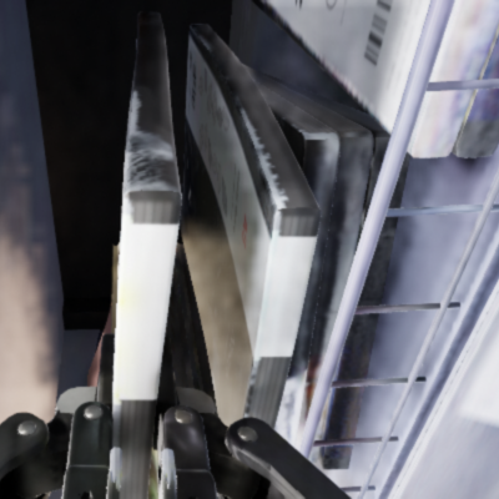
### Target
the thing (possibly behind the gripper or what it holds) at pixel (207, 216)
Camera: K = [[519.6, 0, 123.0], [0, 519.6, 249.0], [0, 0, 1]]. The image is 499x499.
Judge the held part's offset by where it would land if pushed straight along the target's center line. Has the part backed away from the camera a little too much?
No

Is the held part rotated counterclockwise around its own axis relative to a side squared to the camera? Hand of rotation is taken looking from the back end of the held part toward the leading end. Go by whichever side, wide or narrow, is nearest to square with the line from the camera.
No

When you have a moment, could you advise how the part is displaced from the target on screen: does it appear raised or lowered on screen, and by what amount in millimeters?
Lowered, 4.9 mm

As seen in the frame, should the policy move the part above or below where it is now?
Above

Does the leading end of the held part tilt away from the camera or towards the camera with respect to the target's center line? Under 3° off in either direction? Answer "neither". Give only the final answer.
neither

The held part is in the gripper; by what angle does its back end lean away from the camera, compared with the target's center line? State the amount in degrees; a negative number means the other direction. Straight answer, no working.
0.7

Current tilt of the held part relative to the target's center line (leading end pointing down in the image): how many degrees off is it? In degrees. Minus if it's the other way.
4.5

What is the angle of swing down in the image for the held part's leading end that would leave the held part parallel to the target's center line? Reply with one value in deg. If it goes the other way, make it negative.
-4.5

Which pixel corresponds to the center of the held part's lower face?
(157, 228)

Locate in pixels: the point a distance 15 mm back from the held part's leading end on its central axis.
(124, 227)

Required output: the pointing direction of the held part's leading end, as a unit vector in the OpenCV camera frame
[1.00, 0.05, -0.02]

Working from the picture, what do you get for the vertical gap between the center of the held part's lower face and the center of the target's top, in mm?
27.0 mm

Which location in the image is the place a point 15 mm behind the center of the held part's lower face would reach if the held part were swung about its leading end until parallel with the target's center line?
(124, 229)

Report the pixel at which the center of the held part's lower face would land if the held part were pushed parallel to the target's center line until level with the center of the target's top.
(216, 226)
